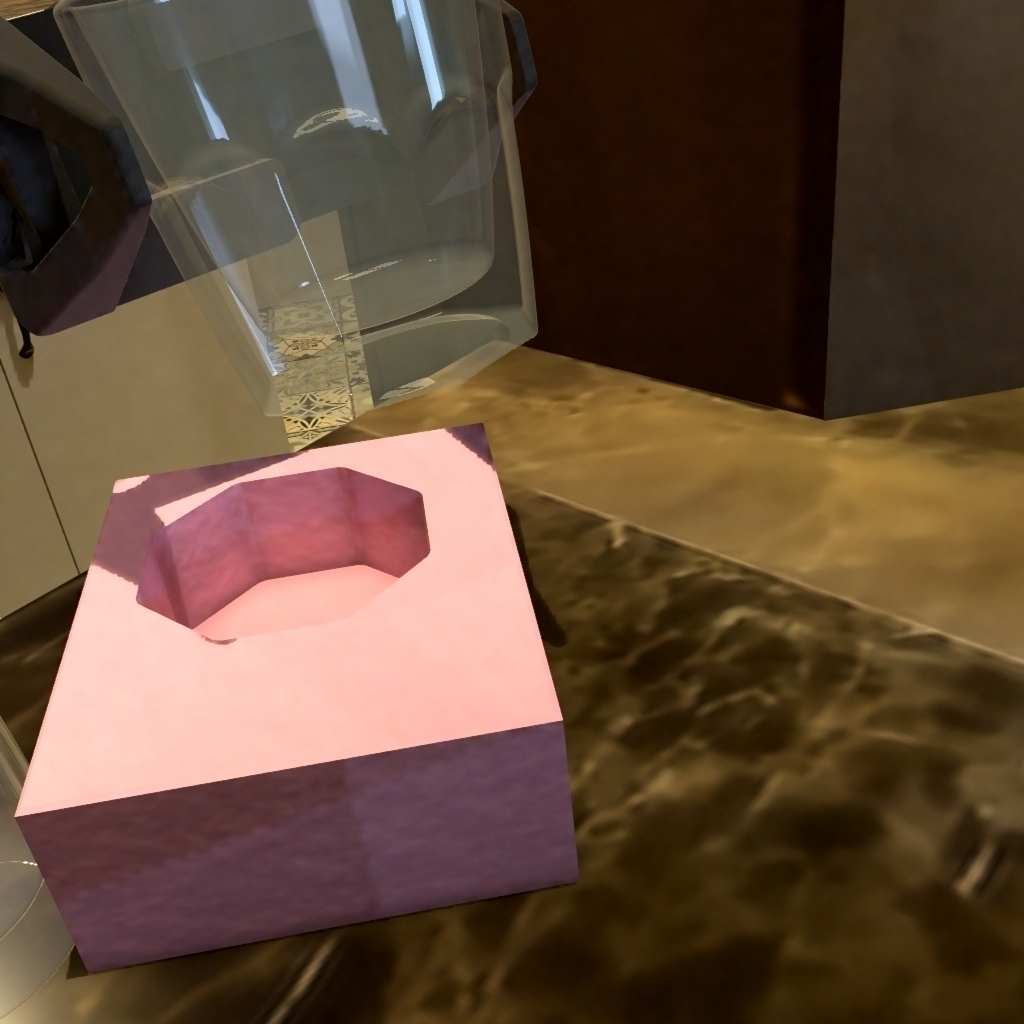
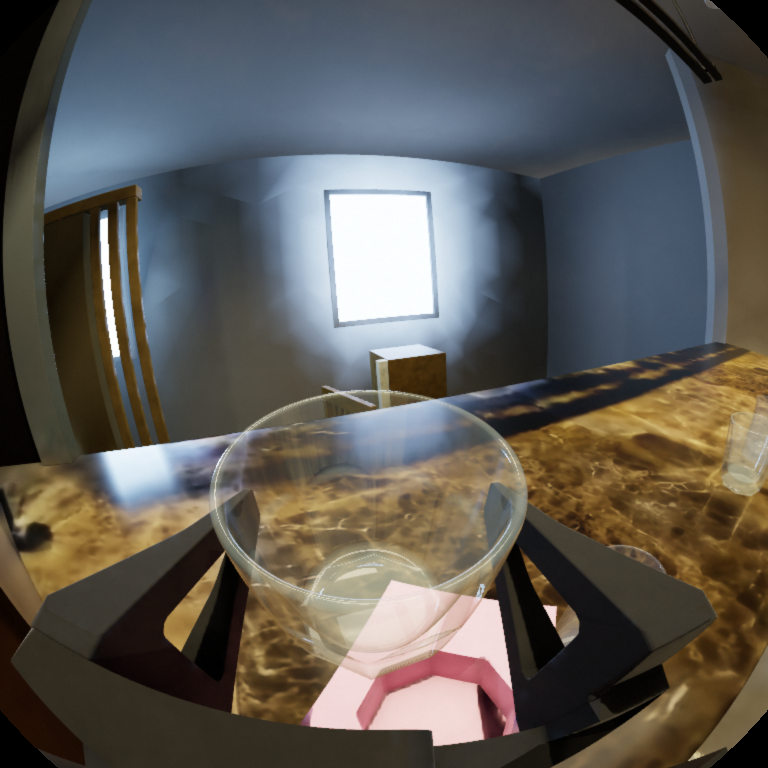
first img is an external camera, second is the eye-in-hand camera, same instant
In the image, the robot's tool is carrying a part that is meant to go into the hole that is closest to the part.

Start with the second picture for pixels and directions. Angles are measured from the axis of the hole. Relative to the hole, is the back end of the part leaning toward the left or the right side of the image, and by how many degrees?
Toward the right side, 4 degrees

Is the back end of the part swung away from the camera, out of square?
No

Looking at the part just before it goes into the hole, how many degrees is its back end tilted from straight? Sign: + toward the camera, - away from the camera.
+11°

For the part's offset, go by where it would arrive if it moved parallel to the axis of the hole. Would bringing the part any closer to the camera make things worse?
No

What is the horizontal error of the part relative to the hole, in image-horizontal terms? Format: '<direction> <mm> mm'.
left 26 mm

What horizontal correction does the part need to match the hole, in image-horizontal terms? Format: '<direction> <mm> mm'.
right 26 mm
